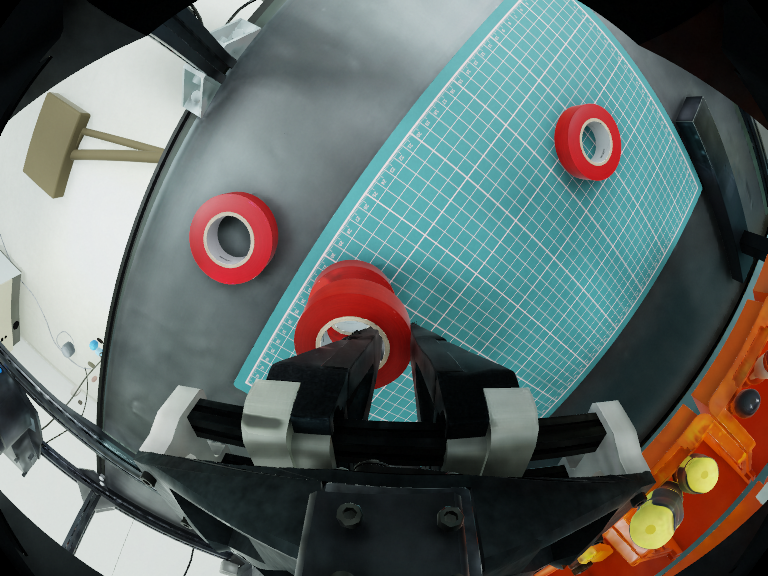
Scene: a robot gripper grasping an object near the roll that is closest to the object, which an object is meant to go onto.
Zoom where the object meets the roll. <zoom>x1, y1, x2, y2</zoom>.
<zoom>230, 200, 440, 410</zoom>
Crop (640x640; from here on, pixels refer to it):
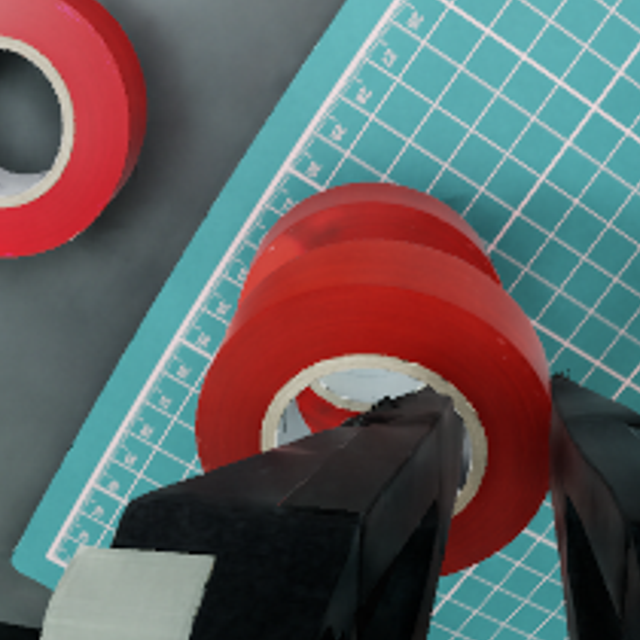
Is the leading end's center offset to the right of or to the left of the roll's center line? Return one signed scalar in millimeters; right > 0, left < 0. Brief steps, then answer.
Leading end at x=383, y=392, roll at x=372, y=338
Gap along the axis ≈ 37.7 mm
Pushed straight on, it lands at x=378, y=310
Its miss has a component of 7.9 px right
Scale that way ≈ 4.65 px/mm
Offset = 7.9 / 4.65 = 1.7 mm
=> 1.7
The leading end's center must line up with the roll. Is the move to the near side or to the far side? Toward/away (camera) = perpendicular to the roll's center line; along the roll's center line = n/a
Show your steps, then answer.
Leading end at x=383, y=392, roll at x=372, y=338
Gap along the axis ≈ 37.7 mm
Pushed straight on, it lands at x=378, y=310
Its miss has a component of 27.6 px to the near side
Scale that way ≈ 4.26 px/mm
Offset = 27.6 / 4.26 = 6.5 mm
=> Far side
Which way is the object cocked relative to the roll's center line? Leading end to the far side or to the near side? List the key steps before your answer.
If it were straight, the object would be seen about 28° from end-on
It's seen about 32° from end-on
Its tail end leans 32 - 28 = 4° to the far side, so its leading end points to the near side
=> Near side
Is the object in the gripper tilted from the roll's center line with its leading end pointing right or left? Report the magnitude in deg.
6 degrees right
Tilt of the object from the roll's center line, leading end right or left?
Right
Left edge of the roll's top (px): x=232, y=344
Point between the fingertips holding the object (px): x=513, y=412
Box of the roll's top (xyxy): [235, 204, 511, 456]
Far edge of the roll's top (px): x=378, y=458
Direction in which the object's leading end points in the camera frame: [0.00, -0.42, 0.91]
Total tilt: 8 degrees
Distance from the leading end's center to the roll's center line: 6.7 mm
